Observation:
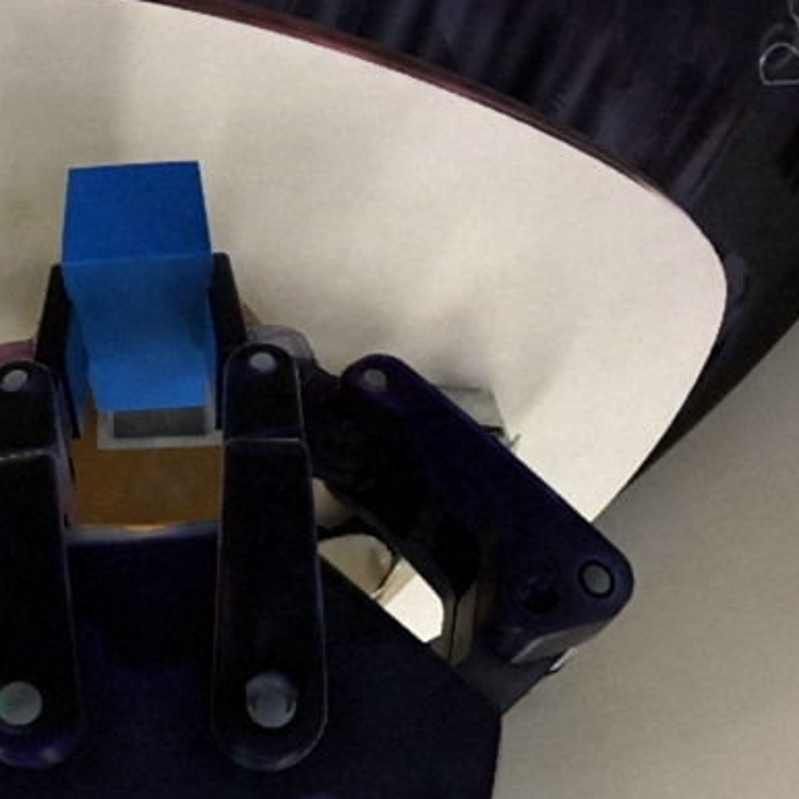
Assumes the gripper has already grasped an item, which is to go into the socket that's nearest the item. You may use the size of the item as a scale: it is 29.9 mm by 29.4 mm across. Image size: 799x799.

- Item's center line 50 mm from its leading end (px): (137, 239)
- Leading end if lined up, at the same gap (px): (156, 362)
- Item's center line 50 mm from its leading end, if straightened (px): (141, 251)
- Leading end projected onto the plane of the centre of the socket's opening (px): (150, 392)
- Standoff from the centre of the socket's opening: 18 mm
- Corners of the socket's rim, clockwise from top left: (108, 348), (204, 345), (210, 435), (108, 439)
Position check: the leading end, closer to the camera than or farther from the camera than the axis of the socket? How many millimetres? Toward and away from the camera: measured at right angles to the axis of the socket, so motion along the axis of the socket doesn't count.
0 mm
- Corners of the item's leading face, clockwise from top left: (97, 325), (195, 318), (204, 406), (97, 412)
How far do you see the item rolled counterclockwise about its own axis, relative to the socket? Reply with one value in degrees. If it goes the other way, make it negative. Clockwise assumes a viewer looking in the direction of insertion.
1
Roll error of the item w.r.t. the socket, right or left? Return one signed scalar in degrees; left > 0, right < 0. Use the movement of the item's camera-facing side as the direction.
-1
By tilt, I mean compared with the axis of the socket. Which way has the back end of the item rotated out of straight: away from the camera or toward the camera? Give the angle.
Away from the camera, 4°
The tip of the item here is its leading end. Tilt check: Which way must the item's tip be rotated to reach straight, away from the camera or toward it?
The tip must be rotated 4° away from the camera.
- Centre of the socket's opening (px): (157, 390)
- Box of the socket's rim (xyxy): [108, 345, 210, 439]
